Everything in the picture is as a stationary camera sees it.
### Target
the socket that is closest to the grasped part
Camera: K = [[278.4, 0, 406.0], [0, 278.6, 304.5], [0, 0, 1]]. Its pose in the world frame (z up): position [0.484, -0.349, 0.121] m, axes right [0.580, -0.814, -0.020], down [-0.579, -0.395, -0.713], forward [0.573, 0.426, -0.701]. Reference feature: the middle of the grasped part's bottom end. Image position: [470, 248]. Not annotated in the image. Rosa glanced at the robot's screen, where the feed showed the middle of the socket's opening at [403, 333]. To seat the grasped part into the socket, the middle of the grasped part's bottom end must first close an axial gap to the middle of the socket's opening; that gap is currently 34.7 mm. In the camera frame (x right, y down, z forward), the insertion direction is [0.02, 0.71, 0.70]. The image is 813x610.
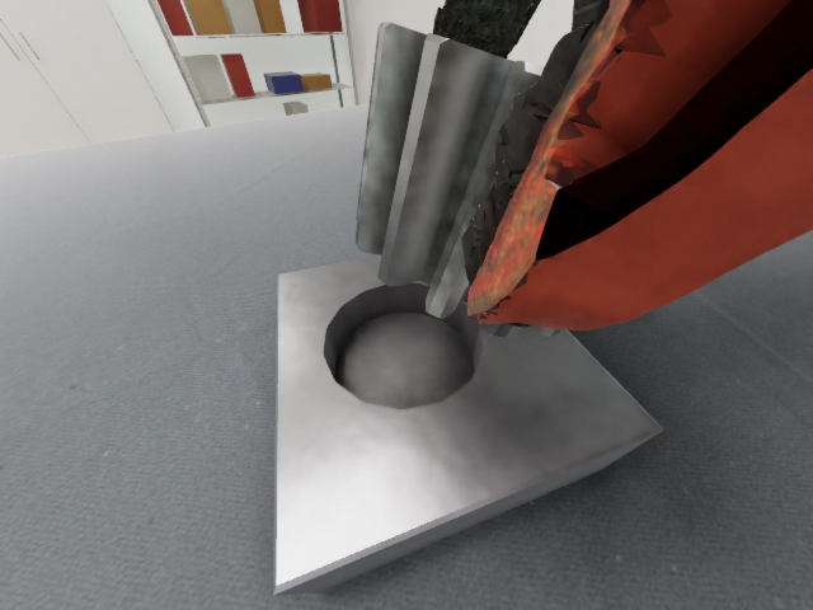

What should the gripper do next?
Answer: Tilt the grasped part's rear end 14° to the left and 2° nearer to the camera, pivoting on its leading end. Shift the grasped part 14 mm to the left and 8 mm further from the camera. Then push it straight in.
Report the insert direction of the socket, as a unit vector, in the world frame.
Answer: [0.00, 0.00, -1.00]
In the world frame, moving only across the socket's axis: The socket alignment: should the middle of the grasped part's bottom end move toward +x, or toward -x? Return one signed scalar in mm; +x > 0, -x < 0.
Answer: 0
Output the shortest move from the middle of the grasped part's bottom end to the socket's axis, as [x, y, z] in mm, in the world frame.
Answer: [-0.5, 16.2, 0.0]
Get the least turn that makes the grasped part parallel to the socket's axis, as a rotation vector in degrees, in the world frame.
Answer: [-11, -9, 0]
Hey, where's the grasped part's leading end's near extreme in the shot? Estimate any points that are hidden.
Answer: [484, 336]
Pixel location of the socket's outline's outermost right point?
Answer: [483, 337]
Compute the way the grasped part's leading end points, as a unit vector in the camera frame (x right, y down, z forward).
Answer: [-0.23, 0.71, 0.67]
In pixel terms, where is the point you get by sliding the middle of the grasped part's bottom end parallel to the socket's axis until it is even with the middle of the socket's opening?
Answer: [452, 358]
